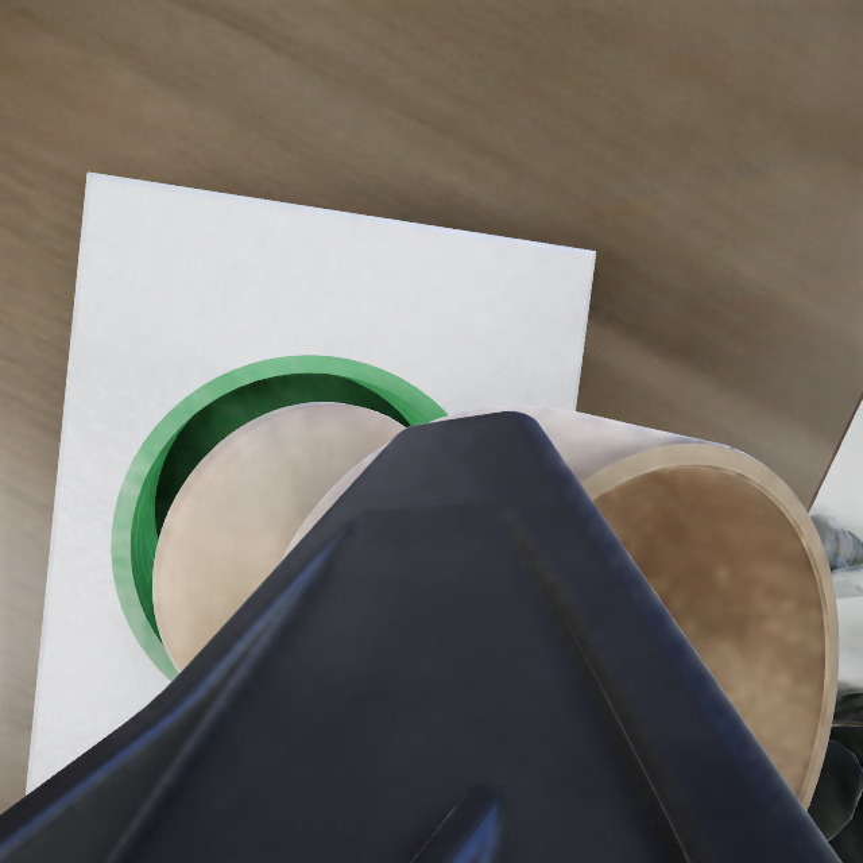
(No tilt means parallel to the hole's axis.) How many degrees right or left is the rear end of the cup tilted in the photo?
23° right.

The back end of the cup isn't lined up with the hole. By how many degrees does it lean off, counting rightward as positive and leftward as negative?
+23°

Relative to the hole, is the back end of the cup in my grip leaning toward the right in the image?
Yes

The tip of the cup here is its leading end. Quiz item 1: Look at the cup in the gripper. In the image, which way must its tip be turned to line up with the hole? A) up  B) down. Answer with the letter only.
B

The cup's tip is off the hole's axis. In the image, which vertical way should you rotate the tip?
Down
